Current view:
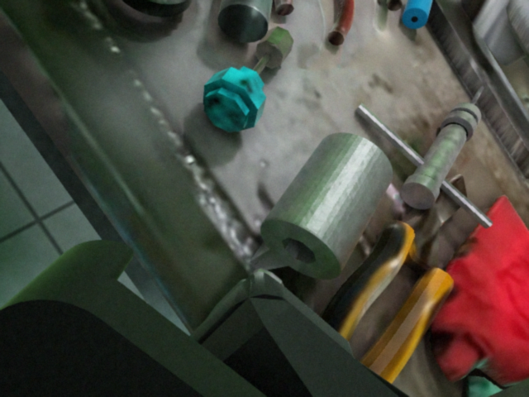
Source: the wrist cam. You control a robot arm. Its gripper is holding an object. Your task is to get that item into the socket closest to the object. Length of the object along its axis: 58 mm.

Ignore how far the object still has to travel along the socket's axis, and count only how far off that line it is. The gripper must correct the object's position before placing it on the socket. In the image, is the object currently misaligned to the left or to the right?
To the left
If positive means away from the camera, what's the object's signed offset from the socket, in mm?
-4.4 mm
